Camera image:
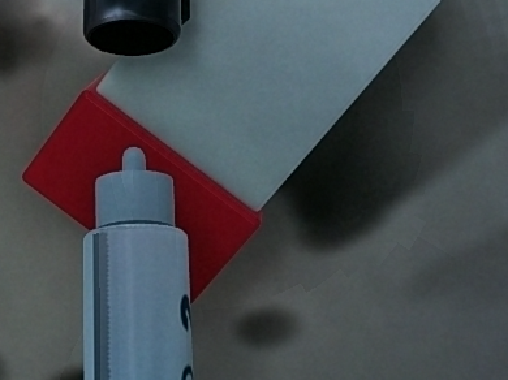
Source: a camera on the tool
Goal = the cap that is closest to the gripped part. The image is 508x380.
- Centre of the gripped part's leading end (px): x=133, y=147
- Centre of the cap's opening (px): x=132, y=38
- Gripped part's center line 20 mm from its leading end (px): x=136, y=281
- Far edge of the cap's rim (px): x=132, y=55
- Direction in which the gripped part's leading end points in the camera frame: [-0.02, -0.96, 0.29]
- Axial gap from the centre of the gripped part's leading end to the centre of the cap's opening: 16.6 mm
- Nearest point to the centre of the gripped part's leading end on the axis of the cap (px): x=131, y=144
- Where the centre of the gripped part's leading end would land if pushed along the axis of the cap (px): x=134, y=43
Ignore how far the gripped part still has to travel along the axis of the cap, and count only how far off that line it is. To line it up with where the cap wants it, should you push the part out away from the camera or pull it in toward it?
Pull in
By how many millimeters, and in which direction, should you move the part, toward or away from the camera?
1.8 mm toward the camera
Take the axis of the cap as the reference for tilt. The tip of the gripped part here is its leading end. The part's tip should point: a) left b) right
b
